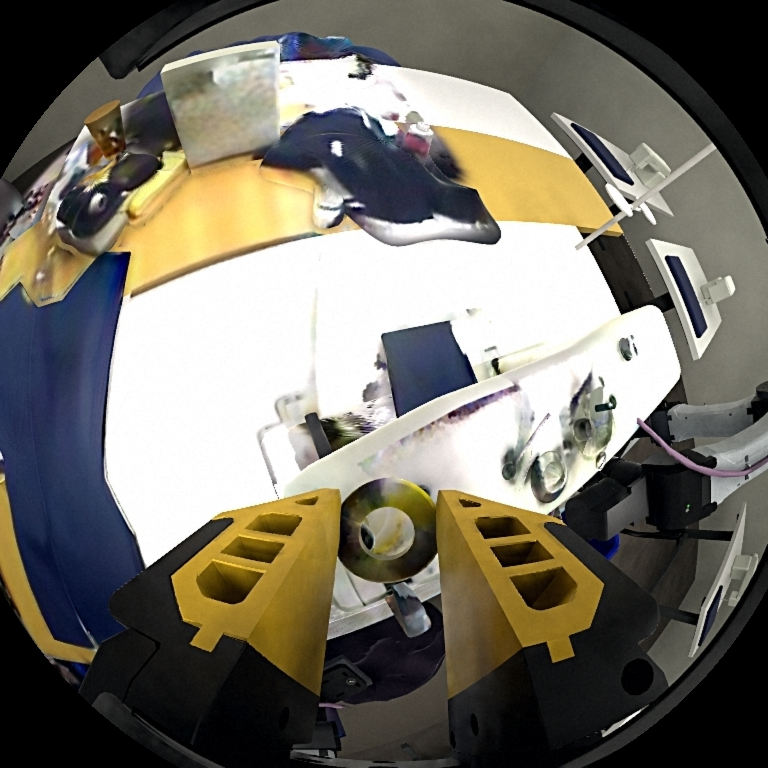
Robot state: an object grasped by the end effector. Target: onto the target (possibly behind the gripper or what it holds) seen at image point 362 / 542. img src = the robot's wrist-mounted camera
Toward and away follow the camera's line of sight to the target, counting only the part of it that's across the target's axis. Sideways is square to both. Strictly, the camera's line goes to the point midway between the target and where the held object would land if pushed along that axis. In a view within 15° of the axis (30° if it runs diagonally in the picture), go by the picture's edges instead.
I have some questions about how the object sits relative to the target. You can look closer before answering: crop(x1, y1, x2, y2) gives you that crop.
crop(320, 410, 500, 590)
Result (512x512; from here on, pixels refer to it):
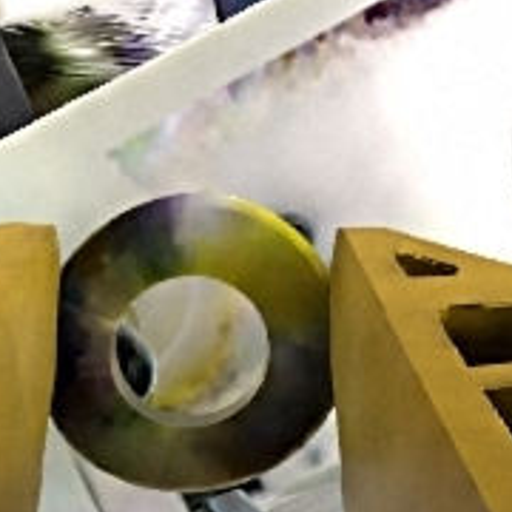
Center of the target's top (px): (119,376)
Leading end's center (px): (188,342)
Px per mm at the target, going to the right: 7.2
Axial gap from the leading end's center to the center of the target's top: 16.3 mm
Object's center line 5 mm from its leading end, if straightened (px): (199,353)
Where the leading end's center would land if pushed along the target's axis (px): (158,310)

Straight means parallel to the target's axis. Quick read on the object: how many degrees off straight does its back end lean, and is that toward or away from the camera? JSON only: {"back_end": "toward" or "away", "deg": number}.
{"back_end": "toward", "deg": 12}

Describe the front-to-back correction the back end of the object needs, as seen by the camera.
Leaning away from the camera

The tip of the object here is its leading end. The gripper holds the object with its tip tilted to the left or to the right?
The tip is tilted to the right.

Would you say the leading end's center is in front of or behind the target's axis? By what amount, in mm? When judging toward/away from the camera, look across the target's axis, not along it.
4.9 mm in front

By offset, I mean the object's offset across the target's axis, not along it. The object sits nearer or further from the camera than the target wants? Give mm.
Nearer, 4.9 mm.
